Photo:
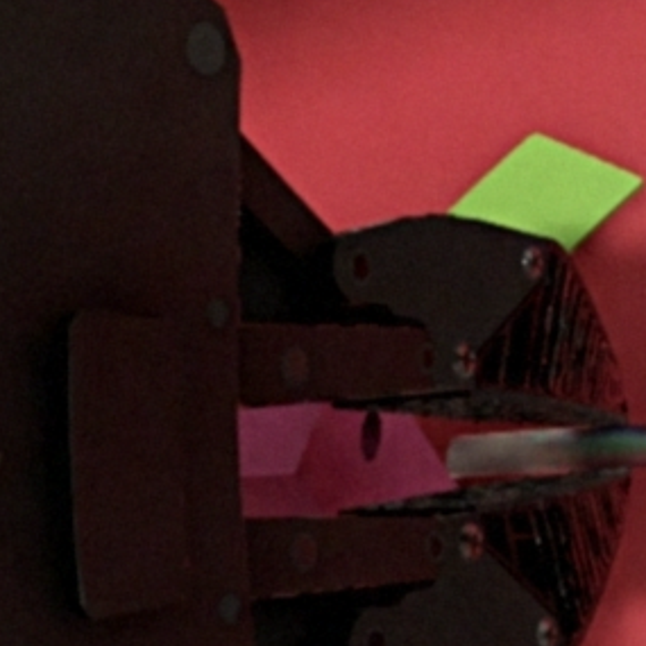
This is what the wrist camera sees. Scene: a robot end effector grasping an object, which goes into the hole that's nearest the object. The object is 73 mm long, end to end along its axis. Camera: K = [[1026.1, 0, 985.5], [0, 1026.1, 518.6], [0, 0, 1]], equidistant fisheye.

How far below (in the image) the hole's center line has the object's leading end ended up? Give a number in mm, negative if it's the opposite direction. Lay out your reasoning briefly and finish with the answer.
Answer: Leading end at [454, 456], hole at [371, 434]
Gap along the axis ≈ 23.1 mm
Pushed straight in, it lands at [367, 459]
Its miss has a component of 24.7 px toward the bottom of the picture
Scale that way ≈ 4.54 px/mm
Offset = 24.7 / 4.54 = 5.4 mm
So: 5.4

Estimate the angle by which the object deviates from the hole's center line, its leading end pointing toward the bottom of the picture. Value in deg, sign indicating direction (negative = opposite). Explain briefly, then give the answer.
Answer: Leading end at [454, 456]
30 mm back along its center line: [573, 450]
If it were straight, that would be at [579, 453]
The difference has a component of 2.8 px toward the top of the picture
At about 4.95 px/mm, that's 2.8 / 4.95 = 0.6 mm
Its back end leans asin(0.6 / 30) = 1° that way, so its leading end points toward the bottom of the picture
So: 1

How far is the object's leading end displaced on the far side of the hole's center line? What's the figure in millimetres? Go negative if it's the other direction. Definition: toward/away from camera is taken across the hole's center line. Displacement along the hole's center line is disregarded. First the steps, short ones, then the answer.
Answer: Leading end at [454, 456], hole at [371, 434]
Gap along the axis ≈ 23.1 mm
Pushed straight in, it lands at [367, 459]
Its miss has a component of 4.1 px nearer to the camera
Scale that way ≈ 2.39 px/mm
Offset = 4.1 / 2.39 = 1.7 mm
So: -1.7

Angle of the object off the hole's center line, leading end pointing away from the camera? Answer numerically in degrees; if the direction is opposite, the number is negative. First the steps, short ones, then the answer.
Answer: Leading end at [454, 456]
30 mm back along its center line: [573, 450]
If it were straight, that would be at [579, 453]
The difference has a component of 5.9 px nearer to the camera
At about 1.84 px/mm, that's 5.9 / 1.84 = 3.2 mm
Its back end leans asin(3.2 / 30) = 6° that way, so its leading end points further from the camera
So: 6
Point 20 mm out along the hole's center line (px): [445, 431]
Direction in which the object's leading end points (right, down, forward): [-0.99, 0.02, 0.10]
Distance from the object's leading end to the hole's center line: 5.7 mm
